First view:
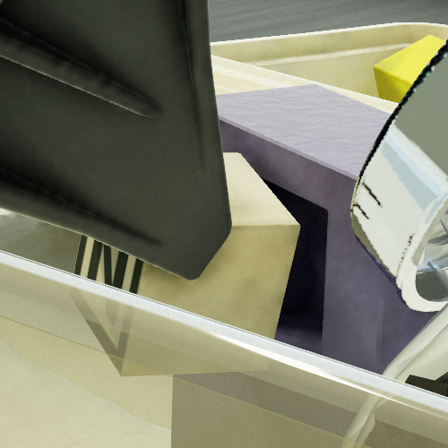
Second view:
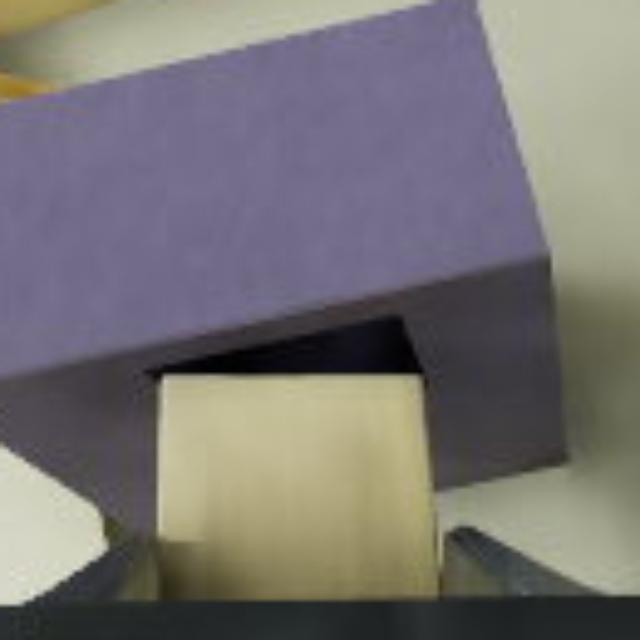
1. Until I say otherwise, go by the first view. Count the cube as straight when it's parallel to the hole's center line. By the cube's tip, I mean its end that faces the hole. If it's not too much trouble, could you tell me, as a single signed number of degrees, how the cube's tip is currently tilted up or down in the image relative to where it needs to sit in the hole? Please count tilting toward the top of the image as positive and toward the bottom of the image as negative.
-7°

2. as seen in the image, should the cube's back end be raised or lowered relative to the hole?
it should be lowered.

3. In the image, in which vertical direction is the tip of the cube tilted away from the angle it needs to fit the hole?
Down

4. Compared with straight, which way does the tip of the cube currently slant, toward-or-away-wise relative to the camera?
Toward the camera

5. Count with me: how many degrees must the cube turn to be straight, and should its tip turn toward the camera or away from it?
5 degrees, away from the camera.

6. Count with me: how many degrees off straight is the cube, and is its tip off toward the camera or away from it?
5 degrees, toward the camera.

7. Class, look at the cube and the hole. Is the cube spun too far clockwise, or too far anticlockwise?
clockwise

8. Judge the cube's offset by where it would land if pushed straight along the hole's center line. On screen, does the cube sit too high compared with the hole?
Yes
